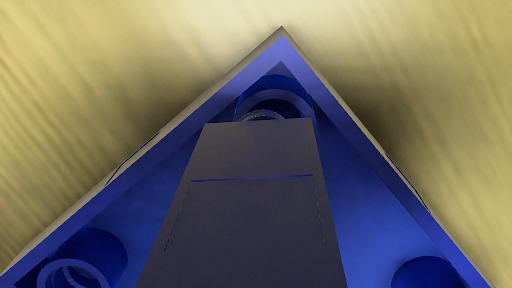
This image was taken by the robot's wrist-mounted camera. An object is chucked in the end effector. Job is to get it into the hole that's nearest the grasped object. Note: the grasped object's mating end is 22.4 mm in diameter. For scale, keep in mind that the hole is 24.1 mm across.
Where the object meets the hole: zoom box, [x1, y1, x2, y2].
[140, 0, 420, 280]
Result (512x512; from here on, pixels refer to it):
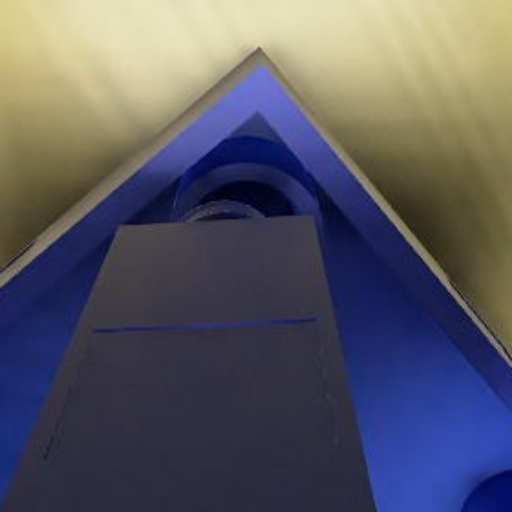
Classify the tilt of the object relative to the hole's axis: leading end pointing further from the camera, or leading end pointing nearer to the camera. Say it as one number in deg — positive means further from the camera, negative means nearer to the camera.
-1
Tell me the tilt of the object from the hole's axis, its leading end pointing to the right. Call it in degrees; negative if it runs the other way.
0
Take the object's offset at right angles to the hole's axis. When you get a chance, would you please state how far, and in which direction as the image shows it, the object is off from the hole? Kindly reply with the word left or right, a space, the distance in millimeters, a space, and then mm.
left 3.8 mm
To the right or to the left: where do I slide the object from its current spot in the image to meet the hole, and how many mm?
To the right, 3.8 mm
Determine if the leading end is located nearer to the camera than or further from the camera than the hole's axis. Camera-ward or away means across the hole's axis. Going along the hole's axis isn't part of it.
nearer
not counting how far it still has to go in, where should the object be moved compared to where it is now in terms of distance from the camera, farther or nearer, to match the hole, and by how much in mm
farther, 2.5 mm
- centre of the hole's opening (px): [245, 239]
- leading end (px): [225, 251]
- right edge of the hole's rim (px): [307, 241]
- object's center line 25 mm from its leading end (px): [221, 307]
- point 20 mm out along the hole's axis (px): [245, 275]
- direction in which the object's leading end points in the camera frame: [0.04, -0.37, 0.93]
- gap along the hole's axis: 14.2 mm
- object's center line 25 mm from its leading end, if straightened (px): [222, 304]
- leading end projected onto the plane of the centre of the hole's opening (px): [226, 227]
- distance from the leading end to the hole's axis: 4.6 mm
